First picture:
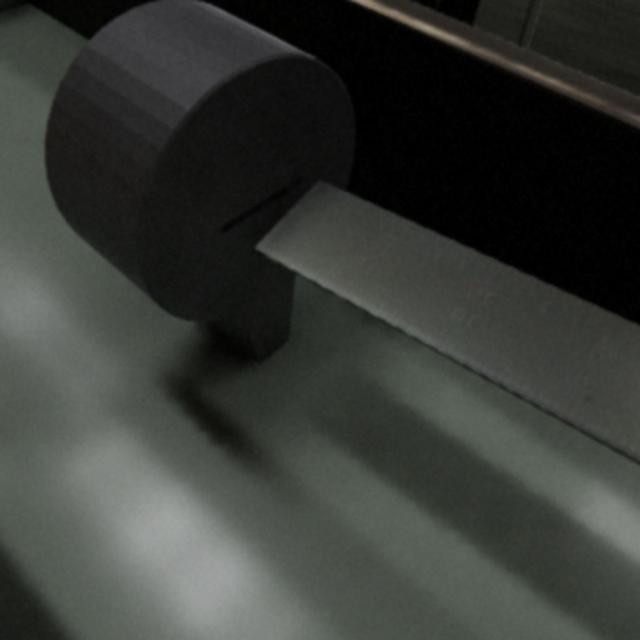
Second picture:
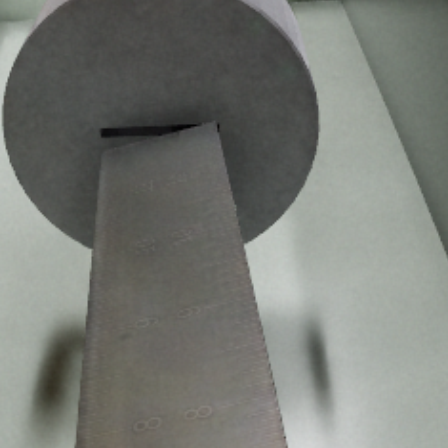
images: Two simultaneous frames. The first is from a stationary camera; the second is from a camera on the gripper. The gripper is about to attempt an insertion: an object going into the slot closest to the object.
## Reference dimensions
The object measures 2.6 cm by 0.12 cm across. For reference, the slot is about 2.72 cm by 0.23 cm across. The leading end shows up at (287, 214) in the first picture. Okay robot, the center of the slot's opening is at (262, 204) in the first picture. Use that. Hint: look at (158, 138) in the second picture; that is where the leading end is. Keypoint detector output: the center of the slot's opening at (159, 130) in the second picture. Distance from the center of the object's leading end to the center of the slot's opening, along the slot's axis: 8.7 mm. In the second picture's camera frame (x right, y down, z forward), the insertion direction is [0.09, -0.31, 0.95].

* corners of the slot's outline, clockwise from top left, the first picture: (221, 227), (300, 177), (300, 184), (222, 234)
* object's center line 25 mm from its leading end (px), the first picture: (369, 255)
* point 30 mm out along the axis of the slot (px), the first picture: (350, 264)
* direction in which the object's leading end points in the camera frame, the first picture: [-0.79, -0.46, 0.40]
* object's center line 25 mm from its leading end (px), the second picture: (161, 183)
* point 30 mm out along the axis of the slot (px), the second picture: (151, 193)
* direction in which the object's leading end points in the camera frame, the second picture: [0.02, -0.23, 0.97]
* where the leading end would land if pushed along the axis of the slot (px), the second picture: (160, 122)
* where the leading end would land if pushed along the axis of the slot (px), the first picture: (263, 197)
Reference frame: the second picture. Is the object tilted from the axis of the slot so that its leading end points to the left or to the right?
left
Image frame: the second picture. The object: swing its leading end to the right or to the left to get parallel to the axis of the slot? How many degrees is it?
4° right
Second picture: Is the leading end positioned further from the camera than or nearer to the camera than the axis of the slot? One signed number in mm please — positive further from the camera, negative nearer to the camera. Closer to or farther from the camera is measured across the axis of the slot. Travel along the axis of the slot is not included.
-2.1
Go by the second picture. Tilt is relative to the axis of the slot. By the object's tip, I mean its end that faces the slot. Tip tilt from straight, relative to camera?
5° away from the camera.
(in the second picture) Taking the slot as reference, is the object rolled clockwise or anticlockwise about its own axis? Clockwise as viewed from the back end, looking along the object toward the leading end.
anticlockwise
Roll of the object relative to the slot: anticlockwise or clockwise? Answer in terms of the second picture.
anticlockwise
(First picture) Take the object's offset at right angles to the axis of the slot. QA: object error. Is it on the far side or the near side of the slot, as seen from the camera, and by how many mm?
Near side, 1.4 mm
